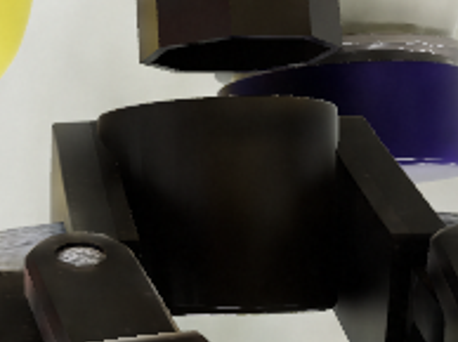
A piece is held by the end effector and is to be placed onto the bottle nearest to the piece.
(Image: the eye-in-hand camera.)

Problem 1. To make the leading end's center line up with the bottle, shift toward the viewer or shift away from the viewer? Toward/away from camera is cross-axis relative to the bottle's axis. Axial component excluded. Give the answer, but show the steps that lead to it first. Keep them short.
Leading end at x=215, y=113, bottle at x=239, y=55
Gap along the axis ≈ 6.6 mm
Pushed straight on, it lands at x=212, y=64
Its miss has a component of 7.1 px away from the viewer
Scale that way ≈ 1.41 px/mm
Offset = 7.1 / 1.41 = 5.0 mm
Answer: toward
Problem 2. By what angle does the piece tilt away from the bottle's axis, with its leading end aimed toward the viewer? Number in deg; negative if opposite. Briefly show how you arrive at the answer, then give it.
If it were straight, the piece would be seen about 82° from end-on
It's seen about 82° from end-on
Its rear end leans 82 - 82 = 0°
Answer: 0
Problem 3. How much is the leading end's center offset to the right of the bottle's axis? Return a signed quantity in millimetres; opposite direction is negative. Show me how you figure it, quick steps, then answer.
Leading end at x=215, y=113, bottle at x=239, y=55
Gap along the axis ≈ 6.6 mm
Pushed straight on, it lands at x=212, y=64
Its miss has a component of 28.3 px to the left
Scale that way ≈ 7.57 px/mm
Offset = 28.3 / 7.57 = 3.7 mm
Answer: -3.7
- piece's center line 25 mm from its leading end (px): x=226, y=303
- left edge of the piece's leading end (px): x=97, y=119
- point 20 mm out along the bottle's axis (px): x=250, y=209
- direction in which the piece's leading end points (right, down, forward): [-0.03, -0.98, 0.21]
